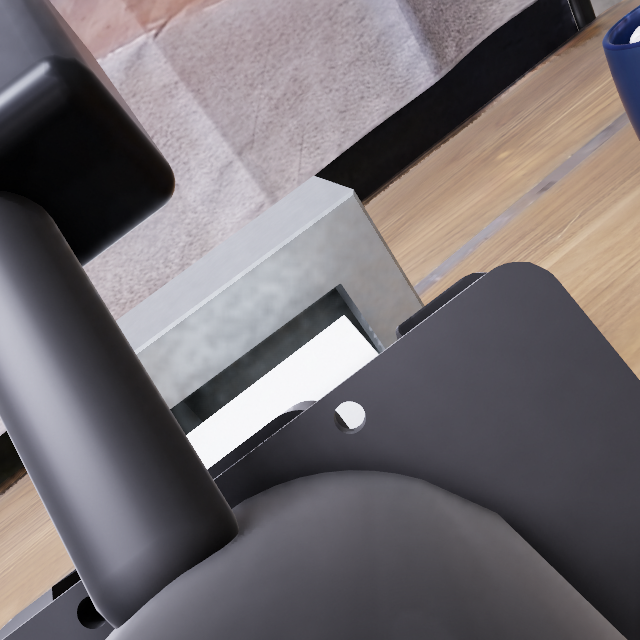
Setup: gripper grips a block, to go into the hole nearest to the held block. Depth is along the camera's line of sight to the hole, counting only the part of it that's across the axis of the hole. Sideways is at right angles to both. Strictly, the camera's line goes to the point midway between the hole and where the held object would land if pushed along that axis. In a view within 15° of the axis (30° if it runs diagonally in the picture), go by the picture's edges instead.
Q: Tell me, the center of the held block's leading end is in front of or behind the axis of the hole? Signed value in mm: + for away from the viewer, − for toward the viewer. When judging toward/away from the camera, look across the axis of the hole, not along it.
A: +3.4
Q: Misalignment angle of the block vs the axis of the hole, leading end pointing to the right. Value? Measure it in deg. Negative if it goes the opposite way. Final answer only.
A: 0
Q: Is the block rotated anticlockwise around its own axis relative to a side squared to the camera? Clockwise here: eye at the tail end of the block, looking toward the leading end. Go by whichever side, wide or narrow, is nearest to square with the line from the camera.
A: Yes
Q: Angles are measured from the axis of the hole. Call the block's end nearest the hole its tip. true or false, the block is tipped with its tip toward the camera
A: true
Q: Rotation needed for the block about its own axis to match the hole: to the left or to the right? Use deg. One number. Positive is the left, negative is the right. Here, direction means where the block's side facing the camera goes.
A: -1
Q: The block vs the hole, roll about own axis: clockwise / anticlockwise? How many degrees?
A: Anticlockwise, 1°
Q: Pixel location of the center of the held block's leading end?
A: [317, 438]
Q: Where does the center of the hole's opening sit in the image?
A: [313, 421]
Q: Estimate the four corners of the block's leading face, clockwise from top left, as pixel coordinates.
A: [178, 440], [343, 314], [433, 437], [295, 543]
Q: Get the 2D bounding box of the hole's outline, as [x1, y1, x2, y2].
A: [164, 282, 439, 542]
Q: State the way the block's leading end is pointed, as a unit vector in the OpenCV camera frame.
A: [-0.31, -0.40, 0.86]
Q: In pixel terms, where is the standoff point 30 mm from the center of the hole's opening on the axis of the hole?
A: [339, 471]
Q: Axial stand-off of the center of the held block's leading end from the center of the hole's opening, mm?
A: 5.1 mm
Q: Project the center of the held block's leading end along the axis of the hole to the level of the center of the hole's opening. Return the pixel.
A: [313, 431]
